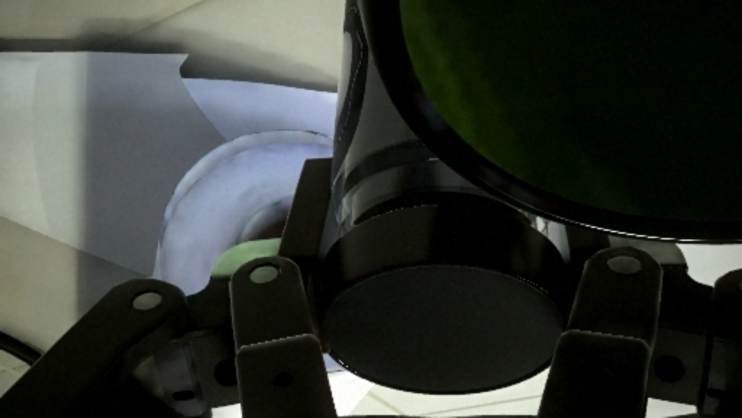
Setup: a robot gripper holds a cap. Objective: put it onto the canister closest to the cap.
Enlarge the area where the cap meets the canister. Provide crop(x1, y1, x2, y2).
crop(220, 18, 620, 418)
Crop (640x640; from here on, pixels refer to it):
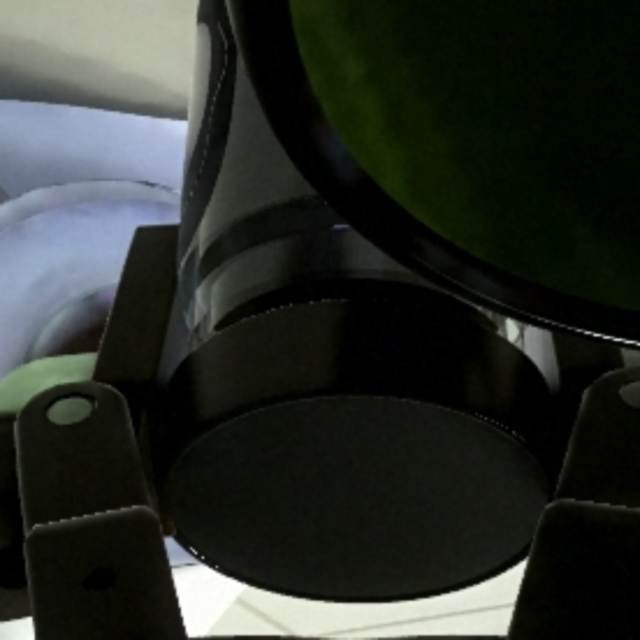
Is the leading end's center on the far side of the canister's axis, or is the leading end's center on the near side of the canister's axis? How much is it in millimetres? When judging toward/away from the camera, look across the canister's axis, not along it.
0 mm
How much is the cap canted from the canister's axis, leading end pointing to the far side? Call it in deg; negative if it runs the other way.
7
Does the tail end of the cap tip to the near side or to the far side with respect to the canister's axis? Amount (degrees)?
Near side, 7 degrees
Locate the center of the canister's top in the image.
(354, 322)
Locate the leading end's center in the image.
(356, 421)
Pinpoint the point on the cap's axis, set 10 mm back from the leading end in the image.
(356, 495)
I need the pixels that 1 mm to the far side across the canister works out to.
4.4
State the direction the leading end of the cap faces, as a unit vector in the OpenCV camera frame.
[0.05, -0.77, 0.63]
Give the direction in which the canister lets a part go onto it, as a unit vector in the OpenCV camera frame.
[0.05, -0.85, 0.53]
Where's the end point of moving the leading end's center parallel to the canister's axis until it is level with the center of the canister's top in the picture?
(356, 324)
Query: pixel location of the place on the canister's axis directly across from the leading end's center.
(354, 419)
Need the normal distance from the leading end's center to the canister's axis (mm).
1 mm
